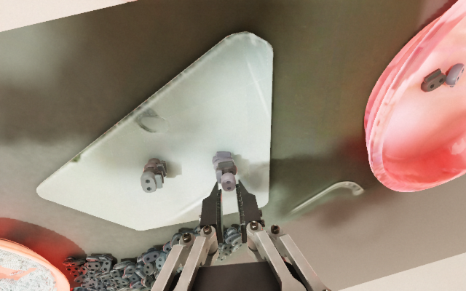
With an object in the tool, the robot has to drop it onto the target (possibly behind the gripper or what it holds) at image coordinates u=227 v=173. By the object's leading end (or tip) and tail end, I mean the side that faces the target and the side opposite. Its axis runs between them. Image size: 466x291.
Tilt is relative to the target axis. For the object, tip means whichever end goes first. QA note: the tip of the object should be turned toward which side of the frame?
Left

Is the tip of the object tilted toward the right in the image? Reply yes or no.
yes

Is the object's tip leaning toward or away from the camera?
It's leaning toward the camera.

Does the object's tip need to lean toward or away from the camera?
It needs to lean away from the camera.

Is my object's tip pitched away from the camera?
No.
